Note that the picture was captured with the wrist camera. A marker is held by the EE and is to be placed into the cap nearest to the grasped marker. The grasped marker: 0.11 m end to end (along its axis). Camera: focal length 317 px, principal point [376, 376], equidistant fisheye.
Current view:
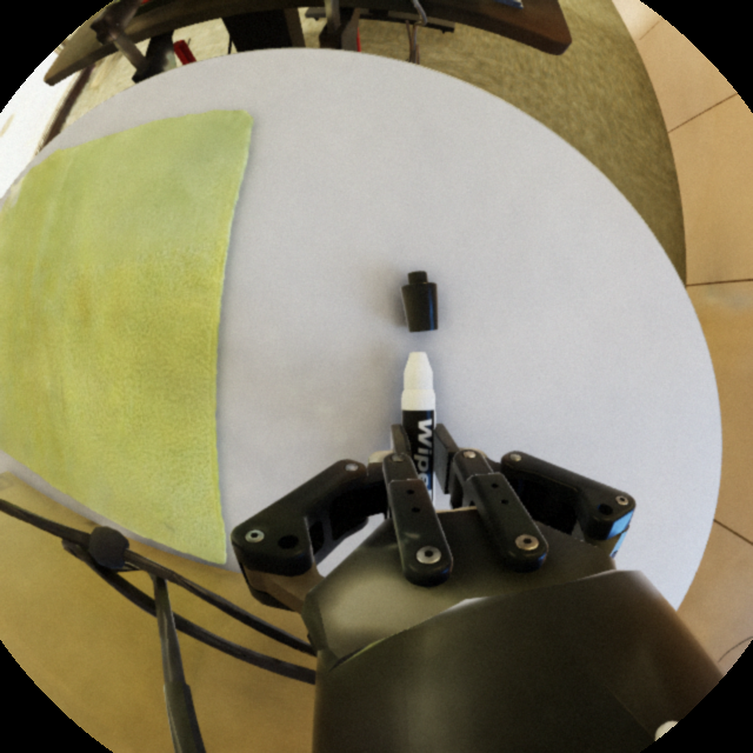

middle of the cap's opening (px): [423, 330]
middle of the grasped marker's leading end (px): [417, 352]
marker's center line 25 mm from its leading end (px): [418, 402]
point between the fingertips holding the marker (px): [416, 440]
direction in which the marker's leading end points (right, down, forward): [-0.01, -1.00, 0.02]
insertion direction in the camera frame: [-0.11, -0.98, -0.14]
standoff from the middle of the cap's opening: 11.1 mm
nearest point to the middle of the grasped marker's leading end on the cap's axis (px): [425, 351]
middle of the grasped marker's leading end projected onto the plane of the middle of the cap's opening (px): [415, 331]

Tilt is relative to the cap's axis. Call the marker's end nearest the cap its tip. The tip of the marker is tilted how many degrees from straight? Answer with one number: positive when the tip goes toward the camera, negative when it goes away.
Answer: -10°

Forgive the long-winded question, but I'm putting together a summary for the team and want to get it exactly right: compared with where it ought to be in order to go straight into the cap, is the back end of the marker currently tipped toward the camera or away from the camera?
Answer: Toward

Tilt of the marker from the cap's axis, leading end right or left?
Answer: right
